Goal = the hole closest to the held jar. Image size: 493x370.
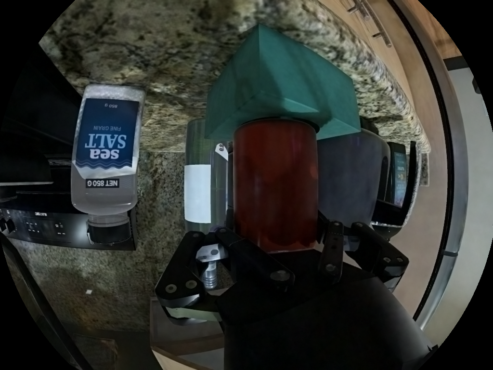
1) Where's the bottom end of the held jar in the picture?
(274, 130)
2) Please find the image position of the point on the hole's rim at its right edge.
(318, 131)
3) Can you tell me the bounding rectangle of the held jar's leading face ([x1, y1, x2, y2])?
[235, 117, 313, 139]
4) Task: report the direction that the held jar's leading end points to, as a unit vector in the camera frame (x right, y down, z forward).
[-0.01, -1.00, -0.02]
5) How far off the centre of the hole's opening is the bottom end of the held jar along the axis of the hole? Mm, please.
1.5 mm
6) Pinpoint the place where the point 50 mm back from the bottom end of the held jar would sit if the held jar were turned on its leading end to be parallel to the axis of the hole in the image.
(274, 188)
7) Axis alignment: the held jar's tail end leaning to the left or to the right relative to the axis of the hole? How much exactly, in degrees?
right, 2 deg
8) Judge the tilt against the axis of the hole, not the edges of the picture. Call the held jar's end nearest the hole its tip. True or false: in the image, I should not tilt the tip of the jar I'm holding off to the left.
True
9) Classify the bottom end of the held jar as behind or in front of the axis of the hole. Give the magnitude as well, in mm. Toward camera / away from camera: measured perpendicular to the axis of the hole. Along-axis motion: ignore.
Hard to tell from this view: probably between 6.0 mm in front and 7.0 mm behind. A closer look or another angle would help.
